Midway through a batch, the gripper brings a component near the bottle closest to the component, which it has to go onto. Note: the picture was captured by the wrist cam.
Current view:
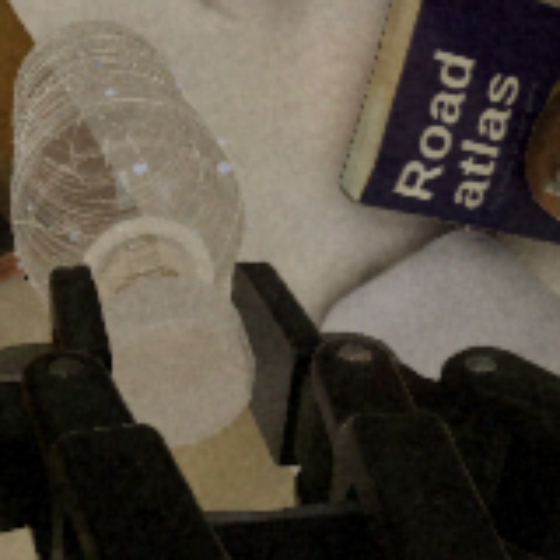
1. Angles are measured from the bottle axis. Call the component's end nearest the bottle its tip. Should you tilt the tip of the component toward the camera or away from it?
away

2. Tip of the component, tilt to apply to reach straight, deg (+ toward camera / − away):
-6°

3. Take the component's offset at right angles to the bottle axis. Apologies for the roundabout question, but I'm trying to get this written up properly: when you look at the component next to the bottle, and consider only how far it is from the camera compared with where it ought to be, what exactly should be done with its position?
Move it farther from the camera

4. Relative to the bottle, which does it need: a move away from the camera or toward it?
away

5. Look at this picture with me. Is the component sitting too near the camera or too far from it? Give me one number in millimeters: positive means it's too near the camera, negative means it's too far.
+11.6 mm
